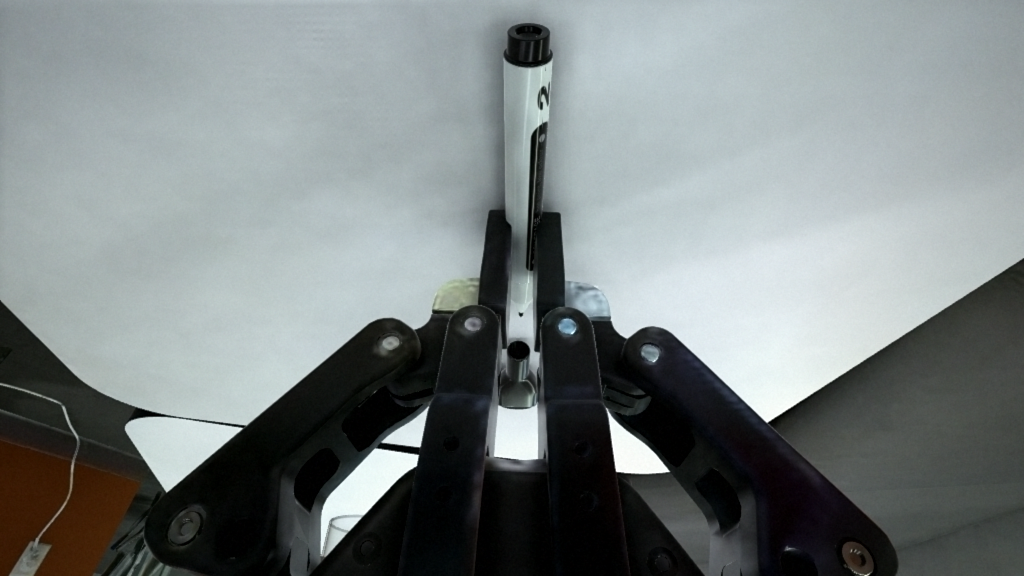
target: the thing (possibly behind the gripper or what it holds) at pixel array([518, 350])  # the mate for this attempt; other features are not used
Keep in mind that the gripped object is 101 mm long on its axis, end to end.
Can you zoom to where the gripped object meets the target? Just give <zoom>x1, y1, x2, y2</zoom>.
<zoom>450, 250, 590, 390</zoom>
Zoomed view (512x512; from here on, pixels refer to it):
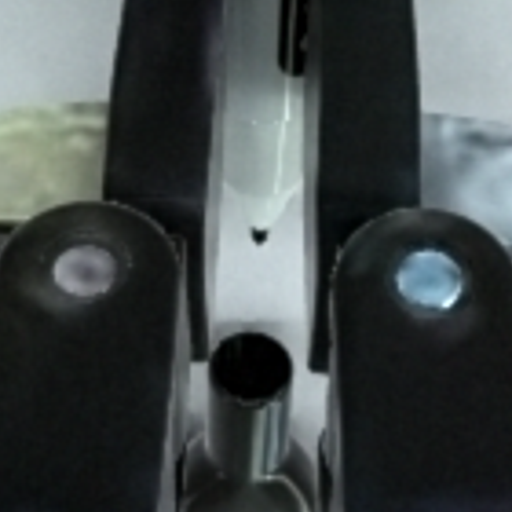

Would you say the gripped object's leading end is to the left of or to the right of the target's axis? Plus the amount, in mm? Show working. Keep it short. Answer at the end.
Leading end at (259, 247), target at (250, 365)
Gap along the axis ≈ 25.2 mm
Pushed straight in, it lands at (253, 380)
Its miss has a component of 2.9 px right
Scale that way ≈ 8.77 px/mm
Offset = 2.9 / 8.77 = 0.3 mm
Answer: right, 0.3 mm

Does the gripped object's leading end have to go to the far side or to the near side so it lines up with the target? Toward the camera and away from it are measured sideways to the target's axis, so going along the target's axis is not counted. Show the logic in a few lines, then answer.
Leading end at (259, 247), target at (250, 365)
Gap along the axis ≈ 25.2 mm
Pushed straight in, it lands at (253, 380)
Its miss has a component of 14.3 px to the near side
Scale that way ≈ 7.45 px/mm
Offset = 14.3 / 7.45 = 1.9 mm
Answer: far side

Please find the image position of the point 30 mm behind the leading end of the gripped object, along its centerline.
(264, 47)

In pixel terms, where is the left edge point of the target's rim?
(213, 364)

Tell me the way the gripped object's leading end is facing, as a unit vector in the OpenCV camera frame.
[0.00, 0.64, 0.77]

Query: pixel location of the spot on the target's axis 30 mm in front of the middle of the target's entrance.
(258, 203)

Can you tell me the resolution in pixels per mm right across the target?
8.7

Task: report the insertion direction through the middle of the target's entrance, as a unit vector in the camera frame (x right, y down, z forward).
[-0.01, 0.65, 0.76]

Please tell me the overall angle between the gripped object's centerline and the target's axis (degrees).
1°
